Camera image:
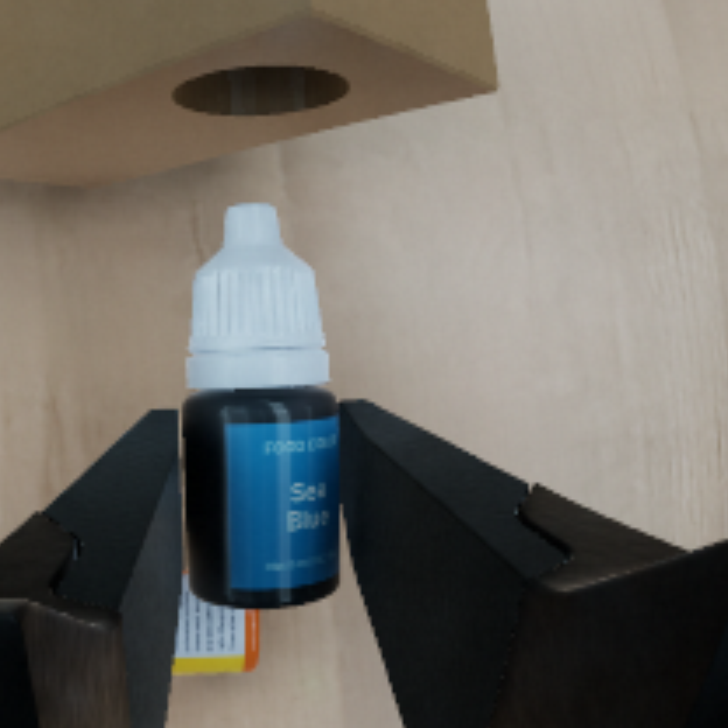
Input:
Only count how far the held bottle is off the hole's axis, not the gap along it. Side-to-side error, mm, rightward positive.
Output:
-2.1 mm
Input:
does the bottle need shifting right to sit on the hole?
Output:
yes
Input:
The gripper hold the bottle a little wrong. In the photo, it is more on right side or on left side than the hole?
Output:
Left side
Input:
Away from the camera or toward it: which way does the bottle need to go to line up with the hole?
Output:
toward
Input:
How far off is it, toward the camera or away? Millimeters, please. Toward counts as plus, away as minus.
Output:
-3.3 mm
